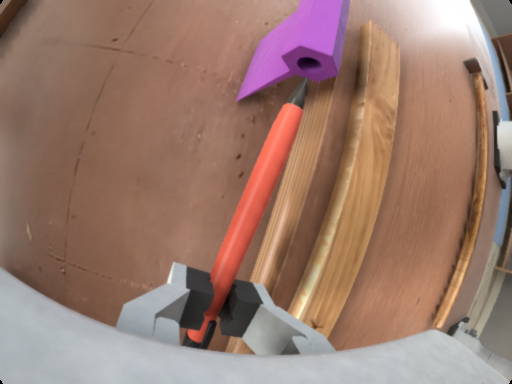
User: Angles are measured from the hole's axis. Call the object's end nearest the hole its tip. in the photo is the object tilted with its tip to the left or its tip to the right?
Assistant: right
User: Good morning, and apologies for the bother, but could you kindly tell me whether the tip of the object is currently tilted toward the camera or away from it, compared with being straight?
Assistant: Toward
